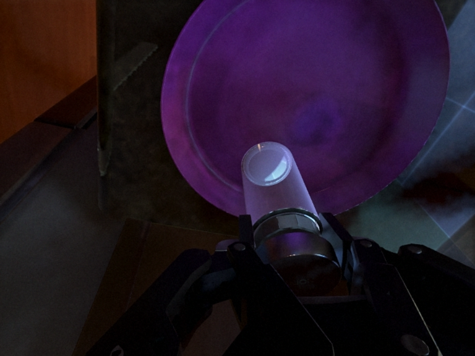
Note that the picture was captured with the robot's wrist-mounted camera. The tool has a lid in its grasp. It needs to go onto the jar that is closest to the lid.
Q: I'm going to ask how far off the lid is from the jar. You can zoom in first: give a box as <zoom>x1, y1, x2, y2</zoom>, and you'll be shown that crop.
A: <zoom>200, 190, 350, 340</zoom>
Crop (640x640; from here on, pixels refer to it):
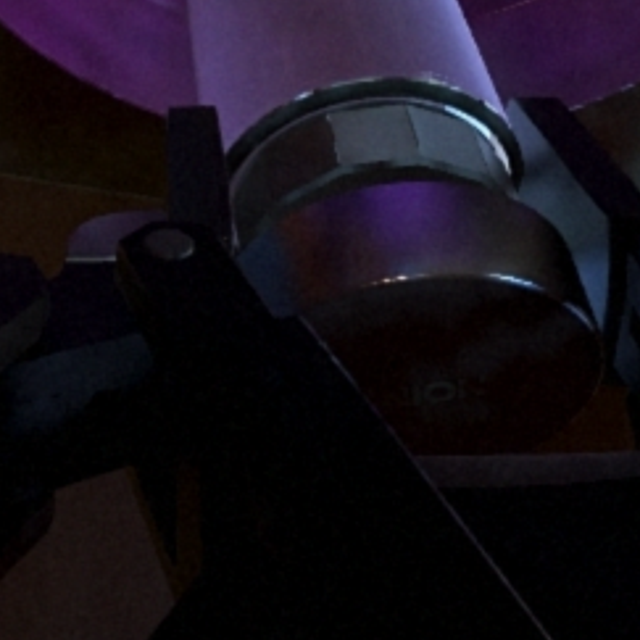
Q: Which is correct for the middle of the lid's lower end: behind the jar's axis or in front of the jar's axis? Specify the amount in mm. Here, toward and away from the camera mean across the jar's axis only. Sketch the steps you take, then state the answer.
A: Leading end at (393, 298), jar at (383, 259)
Gap along the axis ≈ 7.8 mm
Pushed straight on, it lands at (380, 247)
Its miss has a component of 11.7 px toward the viewer
Scale that way ≈ 4.99 px/mm
Offset = 11.7 / 4.99 = 2.3 mm
Answer: 2.3 mm in front
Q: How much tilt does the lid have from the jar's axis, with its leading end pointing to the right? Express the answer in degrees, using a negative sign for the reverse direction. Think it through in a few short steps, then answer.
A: Leading end at (393, 298)
10 mm back along its center line: (410, 372)
If it were straight, that would be at (412, 370)
The difference has a component of 2.7 px to the left
At about 8.71 px/mm, that's 2.7 / 8.71 = 0.3 mm
Its rear end leans asin(0.3 / 10) = 2° that way, so its leading end points to the right
Answer: 2
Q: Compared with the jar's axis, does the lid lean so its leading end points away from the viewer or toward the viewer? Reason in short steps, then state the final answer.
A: If it were straight, the lid would be seen about 54° from end-on
It's seen about 56° from end-on
Its rear end leans 56 - 54 = 2° away from the viewer, so its leading end points toward the viewer
Answer: Toward
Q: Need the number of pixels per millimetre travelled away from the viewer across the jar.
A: 4.9
